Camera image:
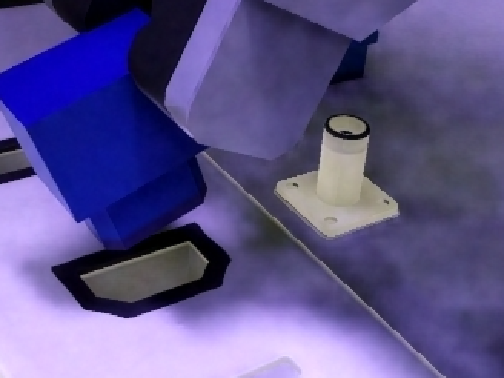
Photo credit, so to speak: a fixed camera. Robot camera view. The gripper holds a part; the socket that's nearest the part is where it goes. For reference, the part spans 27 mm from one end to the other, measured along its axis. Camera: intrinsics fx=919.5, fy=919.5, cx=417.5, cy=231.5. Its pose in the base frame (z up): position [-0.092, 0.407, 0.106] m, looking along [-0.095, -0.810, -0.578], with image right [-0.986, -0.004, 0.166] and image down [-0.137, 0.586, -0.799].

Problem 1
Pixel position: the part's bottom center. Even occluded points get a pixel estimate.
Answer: (151, 212)
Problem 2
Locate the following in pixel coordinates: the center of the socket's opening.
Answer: (150, 271)
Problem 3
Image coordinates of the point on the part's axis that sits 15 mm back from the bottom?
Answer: (116, 134)
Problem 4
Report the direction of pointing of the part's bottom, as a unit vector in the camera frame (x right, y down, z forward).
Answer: [0.09, 0.66, 0.74]
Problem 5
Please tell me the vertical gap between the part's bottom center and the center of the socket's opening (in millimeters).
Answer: 11
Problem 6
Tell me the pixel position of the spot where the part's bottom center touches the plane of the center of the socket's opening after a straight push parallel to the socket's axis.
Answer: (152, 270)
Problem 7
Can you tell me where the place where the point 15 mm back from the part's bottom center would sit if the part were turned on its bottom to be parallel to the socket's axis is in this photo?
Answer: (151, 121)
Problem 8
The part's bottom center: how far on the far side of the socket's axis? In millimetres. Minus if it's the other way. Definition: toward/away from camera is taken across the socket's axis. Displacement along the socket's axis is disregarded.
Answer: 0
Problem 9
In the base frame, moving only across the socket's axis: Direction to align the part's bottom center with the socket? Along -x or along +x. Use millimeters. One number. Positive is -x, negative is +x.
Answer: 0
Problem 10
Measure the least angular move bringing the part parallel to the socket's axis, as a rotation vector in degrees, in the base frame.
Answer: [12, -15, 0]
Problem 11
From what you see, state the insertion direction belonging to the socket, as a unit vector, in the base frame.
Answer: [0.00, 0.00, -1.00]
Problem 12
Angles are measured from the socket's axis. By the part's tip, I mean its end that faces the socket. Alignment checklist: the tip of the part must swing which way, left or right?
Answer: left
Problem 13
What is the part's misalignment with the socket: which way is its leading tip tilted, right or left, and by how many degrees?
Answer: Right, 17.0 degrees
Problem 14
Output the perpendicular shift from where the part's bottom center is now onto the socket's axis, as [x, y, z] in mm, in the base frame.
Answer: [0.2, 0.2, 0.0]
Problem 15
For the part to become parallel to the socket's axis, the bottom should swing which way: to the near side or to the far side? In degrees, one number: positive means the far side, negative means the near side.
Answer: -8.9
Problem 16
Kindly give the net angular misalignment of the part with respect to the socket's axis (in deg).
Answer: 19.2
